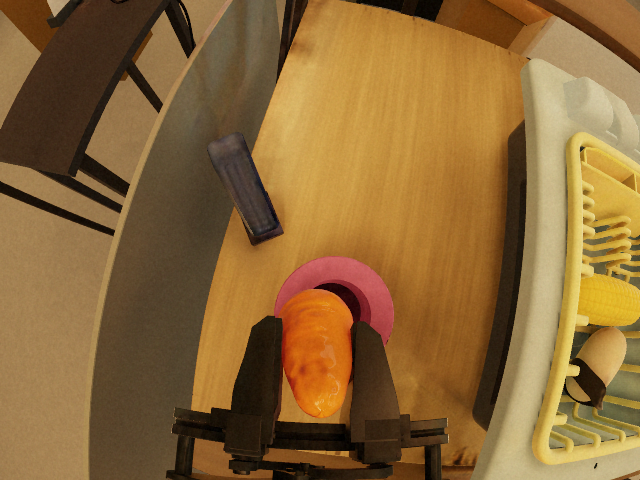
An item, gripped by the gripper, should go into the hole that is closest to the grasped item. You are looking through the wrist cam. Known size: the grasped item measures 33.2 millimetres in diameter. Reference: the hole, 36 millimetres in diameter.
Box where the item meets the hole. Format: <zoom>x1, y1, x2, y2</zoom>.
<zoom>150, 200, 420, 470</zoom>
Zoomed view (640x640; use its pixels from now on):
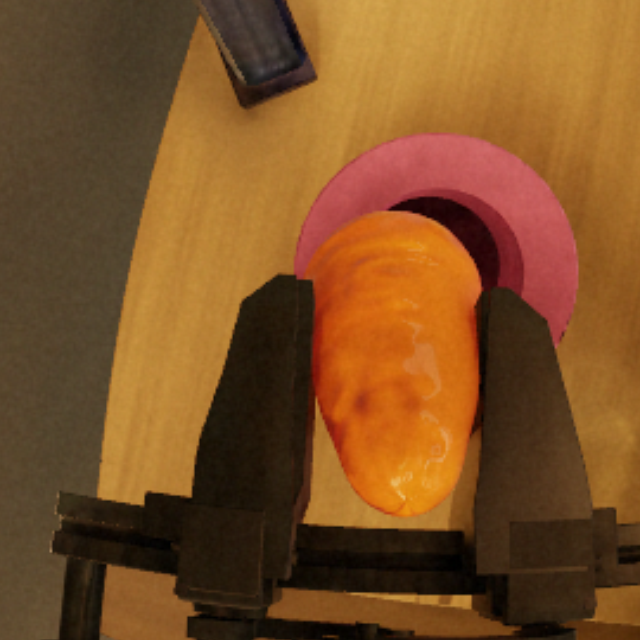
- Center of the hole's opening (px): [437, 275]
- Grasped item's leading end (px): [390, 283]
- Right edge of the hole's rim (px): [524, 273]
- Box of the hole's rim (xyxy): [350, 188, 524, 360]
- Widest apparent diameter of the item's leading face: 165 px
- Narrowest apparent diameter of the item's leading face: 143 px
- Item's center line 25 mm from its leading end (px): [395, 356]
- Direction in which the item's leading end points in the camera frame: [-0.05, -0.25, 0.97]
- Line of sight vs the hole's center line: 5°
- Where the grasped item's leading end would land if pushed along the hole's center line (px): [389, 279]
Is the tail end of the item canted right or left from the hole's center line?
Right
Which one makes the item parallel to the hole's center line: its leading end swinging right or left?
Right
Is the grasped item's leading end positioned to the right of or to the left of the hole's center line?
Left
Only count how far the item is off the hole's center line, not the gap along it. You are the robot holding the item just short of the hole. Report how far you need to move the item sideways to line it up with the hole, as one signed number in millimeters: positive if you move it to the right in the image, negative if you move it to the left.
+10 mm
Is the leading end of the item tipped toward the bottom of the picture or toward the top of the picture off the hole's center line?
Up
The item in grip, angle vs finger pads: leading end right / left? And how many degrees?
1° left
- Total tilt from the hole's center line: 25°
